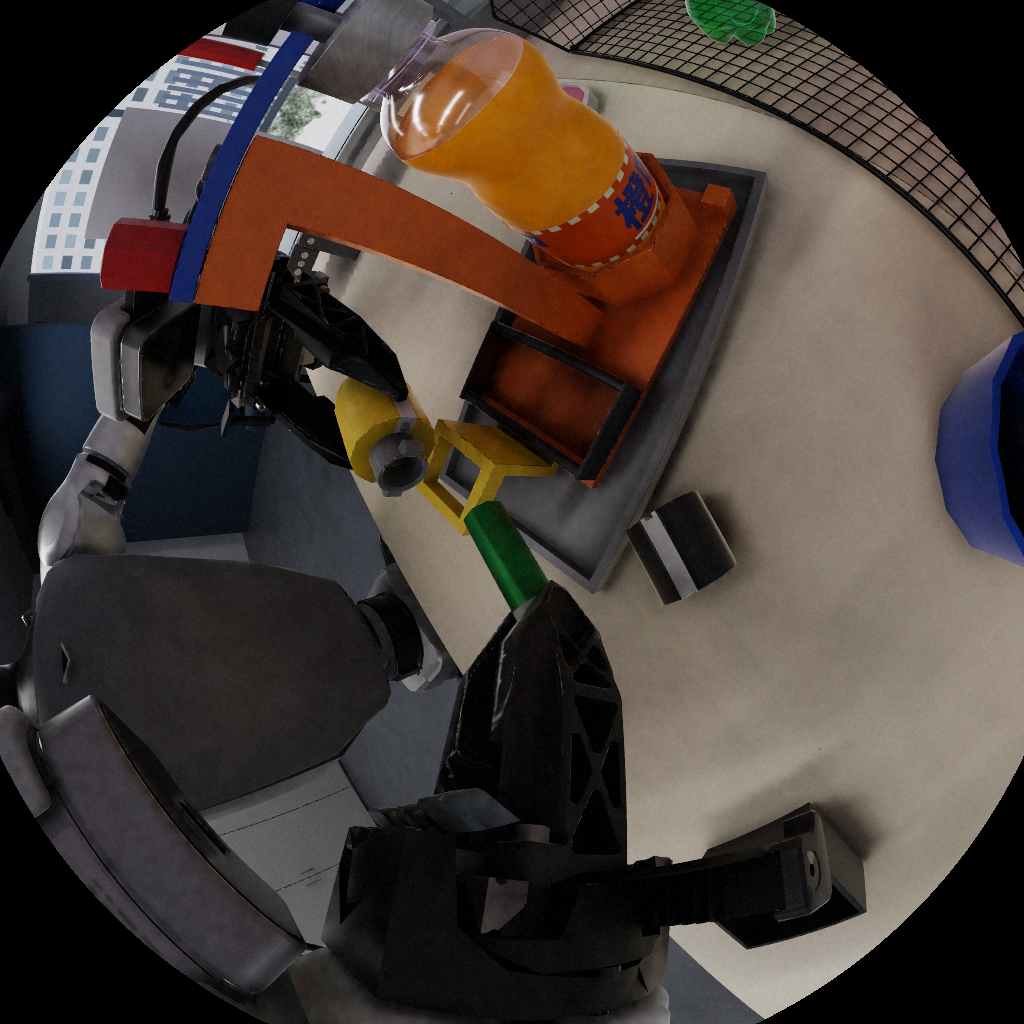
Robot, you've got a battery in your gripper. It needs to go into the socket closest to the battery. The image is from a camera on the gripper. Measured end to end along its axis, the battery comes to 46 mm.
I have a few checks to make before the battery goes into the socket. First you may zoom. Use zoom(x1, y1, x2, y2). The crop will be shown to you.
zoom(330, 410, 570, 650)
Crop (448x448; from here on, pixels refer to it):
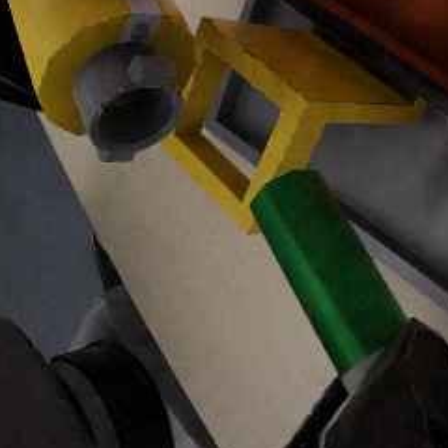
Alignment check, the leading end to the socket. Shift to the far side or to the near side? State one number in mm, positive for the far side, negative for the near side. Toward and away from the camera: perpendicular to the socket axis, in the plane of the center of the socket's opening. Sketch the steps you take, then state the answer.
Leading end at x=284, y=191, socket at x=137, y=120
Gap along the axis ≈ 26.8 mm
Pushed straight in, it lands at x=226, y=89
Its miss has a component of 13.8 px to the far side
Scale that way ≈ 3.12 px/mm
Offset = 13.8 / 3.12 = 4.4 mm
Final answer: -4.4
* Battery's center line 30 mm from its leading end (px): x=363, y=330
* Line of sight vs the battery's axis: 61°
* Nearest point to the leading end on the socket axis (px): x=186, y=229
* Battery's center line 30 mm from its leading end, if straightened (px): x=364, y=330
